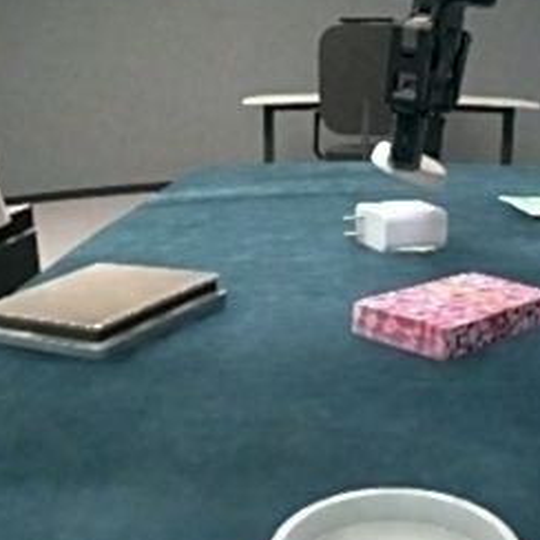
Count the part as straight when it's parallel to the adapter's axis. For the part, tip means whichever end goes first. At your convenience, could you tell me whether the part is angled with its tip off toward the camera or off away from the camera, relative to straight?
Away
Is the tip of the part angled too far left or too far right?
Too far left
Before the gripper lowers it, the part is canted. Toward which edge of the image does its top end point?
Right
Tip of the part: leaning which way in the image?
Left
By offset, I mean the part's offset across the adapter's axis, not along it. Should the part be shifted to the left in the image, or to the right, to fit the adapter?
It should be shifted to the left.
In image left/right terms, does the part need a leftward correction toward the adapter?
Yes
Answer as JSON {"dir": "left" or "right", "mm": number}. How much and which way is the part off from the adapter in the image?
{"dir": "right", "mm": 4}
